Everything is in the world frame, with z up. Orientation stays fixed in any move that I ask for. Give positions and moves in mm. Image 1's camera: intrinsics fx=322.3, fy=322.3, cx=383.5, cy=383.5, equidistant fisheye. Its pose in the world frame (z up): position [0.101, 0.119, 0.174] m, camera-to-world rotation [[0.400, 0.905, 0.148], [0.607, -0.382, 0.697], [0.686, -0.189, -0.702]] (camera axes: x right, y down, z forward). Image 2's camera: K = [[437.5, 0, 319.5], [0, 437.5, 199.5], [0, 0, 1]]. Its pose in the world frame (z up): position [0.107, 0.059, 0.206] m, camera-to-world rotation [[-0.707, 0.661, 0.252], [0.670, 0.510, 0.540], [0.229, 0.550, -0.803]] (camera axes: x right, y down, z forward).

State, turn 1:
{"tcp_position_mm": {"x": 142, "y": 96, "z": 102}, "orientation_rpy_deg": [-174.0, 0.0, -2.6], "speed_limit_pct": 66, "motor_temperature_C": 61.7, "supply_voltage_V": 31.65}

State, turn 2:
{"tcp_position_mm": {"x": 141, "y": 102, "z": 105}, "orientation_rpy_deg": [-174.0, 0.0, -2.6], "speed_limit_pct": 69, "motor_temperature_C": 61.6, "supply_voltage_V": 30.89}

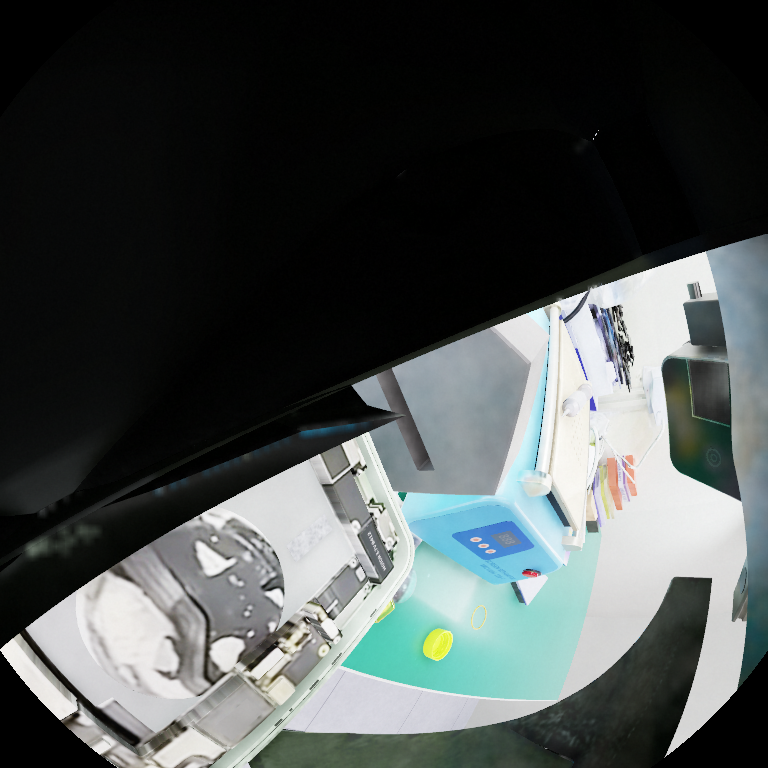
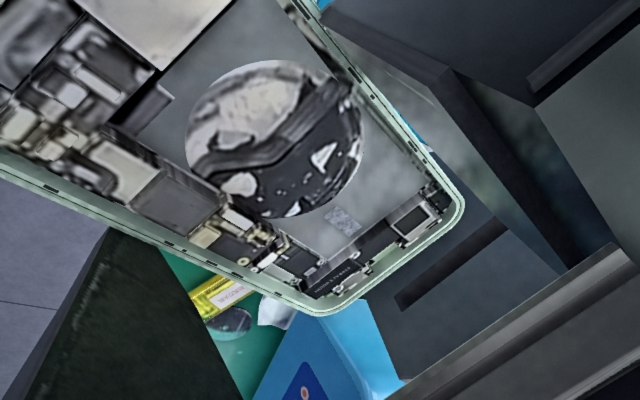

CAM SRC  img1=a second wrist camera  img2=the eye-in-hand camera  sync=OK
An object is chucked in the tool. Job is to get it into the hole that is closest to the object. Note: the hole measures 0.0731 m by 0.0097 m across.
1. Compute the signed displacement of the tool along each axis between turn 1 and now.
{"x": -1, "y": 6, "z": 3}
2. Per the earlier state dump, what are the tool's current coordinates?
{"x": 141, "y": 102, "z": 105}
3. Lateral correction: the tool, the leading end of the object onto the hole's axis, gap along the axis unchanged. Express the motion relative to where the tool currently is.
{"x": -20, "y": 0, "z": -7}
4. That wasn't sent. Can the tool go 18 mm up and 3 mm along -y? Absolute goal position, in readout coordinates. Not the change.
{"x": 141, "y": 99, "z": 123}
